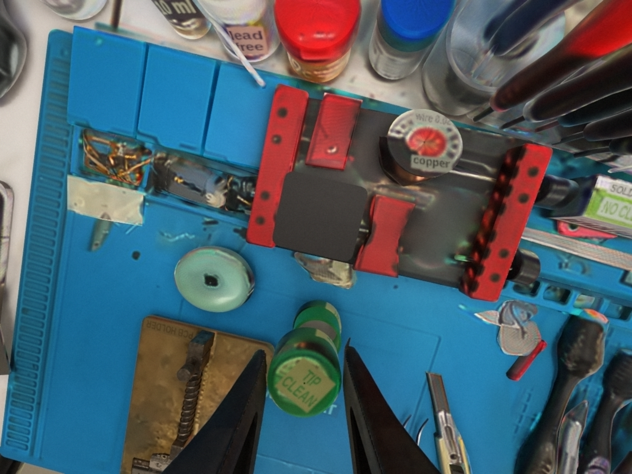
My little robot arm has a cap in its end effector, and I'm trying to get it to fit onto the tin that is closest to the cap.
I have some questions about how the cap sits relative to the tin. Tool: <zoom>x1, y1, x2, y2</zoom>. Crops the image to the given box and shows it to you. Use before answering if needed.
<zoom>250, 290, 370, 410</zoom>
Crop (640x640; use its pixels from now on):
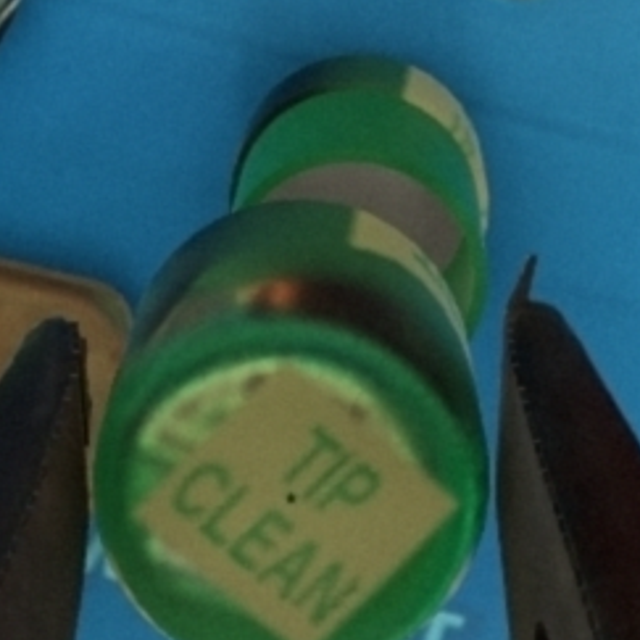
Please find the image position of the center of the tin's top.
(353, 277)
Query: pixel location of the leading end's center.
(297, 370)
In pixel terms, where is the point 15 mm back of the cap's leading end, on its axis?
(291, 480)
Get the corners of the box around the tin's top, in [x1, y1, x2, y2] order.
[218, 148, 488, 403]
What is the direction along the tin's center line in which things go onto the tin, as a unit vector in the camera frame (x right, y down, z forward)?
[0.04, -0.11, 0.99]
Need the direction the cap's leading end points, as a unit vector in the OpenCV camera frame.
[-0.02, -0.01, 1.00]
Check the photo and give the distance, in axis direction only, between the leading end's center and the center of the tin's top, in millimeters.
13.4 mm
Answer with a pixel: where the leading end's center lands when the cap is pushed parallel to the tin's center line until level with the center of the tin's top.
(308, 282)
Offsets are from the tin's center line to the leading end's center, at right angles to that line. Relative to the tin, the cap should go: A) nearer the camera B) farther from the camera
A
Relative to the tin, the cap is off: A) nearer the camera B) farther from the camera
B
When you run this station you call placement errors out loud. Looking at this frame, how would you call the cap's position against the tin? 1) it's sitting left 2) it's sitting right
1
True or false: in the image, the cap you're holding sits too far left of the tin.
True
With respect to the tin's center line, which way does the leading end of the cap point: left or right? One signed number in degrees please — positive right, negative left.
-2.7
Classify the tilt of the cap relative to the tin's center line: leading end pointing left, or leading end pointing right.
Left
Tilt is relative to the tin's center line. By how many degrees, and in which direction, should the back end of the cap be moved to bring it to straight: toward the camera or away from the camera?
5.9°, away from the camera
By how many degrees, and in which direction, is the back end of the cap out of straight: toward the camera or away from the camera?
5.9°, toward the camera
